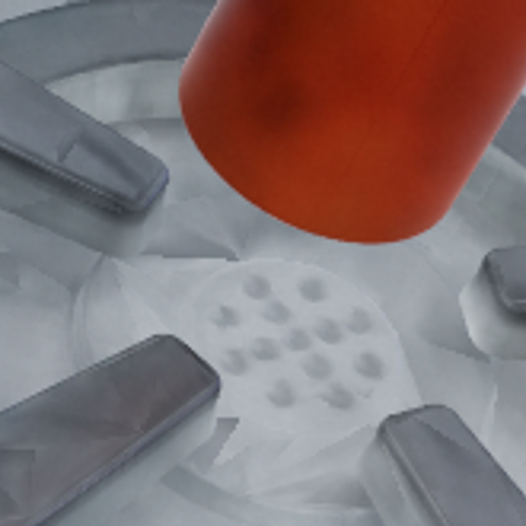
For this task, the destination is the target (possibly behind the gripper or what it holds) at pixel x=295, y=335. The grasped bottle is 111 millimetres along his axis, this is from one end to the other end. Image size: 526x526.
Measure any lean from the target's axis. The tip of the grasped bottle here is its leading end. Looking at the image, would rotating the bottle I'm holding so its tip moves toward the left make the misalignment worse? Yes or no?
Yes

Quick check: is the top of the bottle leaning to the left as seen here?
No.

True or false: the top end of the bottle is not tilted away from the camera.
False

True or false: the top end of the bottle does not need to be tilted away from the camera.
True

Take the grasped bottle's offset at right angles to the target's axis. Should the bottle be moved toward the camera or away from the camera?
away from the camera

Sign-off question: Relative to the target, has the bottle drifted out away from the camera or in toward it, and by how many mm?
In toward the camera, 8.0 mm

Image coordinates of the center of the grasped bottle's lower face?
[314, 140]

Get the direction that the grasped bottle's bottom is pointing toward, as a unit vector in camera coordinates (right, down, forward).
[-0.36, 0.61, 0.70]

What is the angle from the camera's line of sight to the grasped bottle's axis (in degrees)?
53.8°

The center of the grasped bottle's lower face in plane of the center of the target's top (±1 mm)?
no

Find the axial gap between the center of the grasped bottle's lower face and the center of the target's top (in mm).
39.4 mm

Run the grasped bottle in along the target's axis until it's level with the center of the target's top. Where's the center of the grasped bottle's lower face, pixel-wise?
[235, 360]

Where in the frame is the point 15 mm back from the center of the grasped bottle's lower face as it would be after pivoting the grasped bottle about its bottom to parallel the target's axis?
[348, 47]
